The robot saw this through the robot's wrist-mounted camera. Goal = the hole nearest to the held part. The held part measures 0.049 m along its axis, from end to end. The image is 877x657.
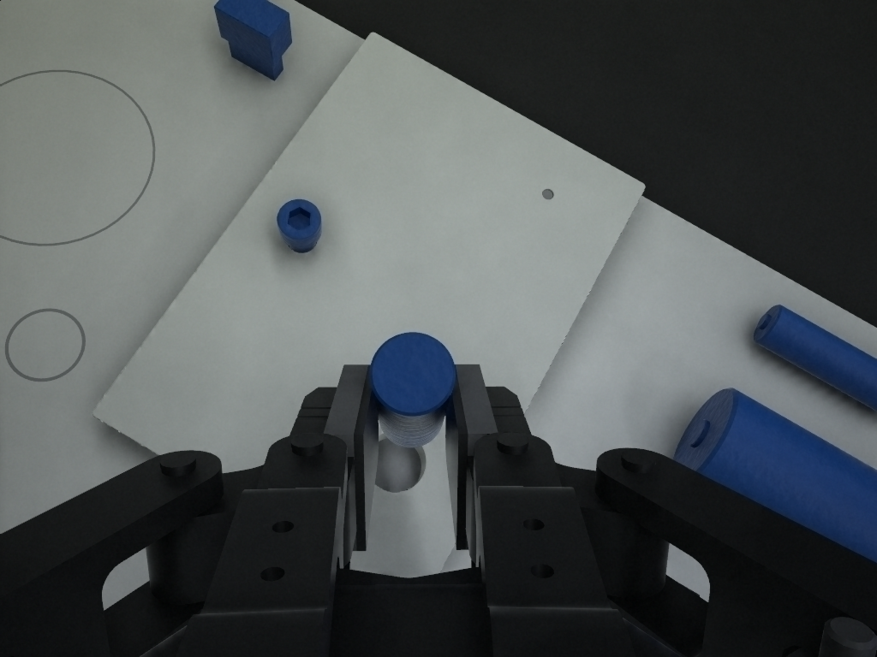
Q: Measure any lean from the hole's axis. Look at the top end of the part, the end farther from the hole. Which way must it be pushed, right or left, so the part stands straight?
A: Right
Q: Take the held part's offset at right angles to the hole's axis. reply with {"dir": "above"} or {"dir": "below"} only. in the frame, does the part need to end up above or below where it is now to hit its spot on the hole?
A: {"dir": "below"}
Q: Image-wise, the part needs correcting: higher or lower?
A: Lower
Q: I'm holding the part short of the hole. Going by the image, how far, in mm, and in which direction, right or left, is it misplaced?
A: 1.8 mm, right
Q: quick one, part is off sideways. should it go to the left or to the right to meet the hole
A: to the left
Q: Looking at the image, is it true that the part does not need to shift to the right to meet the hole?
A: Yes
